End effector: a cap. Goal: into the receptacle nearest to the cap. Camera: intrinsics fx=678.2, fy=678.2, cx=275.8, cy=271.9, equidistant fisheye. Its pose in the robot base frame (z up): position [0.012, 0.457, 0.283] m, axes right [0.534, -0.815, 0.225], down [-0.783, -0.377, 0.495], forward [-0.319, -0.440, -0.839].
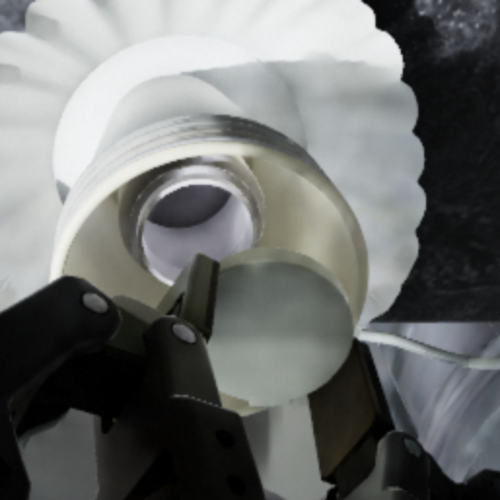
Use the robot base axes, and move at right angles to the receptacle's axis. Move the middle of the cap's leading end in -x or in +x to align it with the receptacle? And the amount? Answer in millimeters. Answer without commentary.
-x, 3.3 mm

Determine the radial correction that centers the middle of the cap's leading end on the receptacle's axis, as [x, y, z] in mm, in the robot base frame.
[-3.3, 13.0, 0.0]

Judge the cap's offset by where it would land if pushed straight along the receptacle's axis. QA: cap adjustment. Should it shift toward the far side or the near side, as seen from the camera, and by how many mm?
Near side, 7.2 mm

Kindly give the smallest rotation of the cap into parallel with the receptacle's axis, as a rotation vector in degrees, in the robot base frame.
[10, 6, 0]

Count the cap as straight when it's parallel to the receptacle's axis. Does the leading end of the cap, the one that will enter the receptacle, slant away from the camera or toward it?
away

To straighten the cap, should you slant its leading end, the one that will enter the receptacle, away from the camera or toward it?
toward

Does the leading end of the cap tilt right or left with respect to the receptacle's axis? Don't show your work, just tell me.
right

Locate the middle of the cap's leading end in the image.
[267, 320]

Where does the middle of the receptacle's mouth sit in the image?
[213, 299]

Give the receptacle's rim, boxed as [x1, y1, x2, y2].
[61, 154, 358, 413]

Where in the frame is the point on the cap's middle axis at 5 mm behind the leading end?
[267, 332]

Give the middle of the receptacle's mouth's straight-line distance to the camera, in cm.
17.6 cm

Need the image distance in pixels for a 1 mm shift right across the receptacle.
3.8

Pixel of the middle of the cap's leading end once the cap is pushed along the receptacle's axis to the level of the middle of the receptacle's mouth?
[261, 307]

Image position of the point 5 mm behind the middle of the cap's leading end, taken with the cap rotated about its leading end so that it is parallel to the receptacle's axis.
[271, 331]
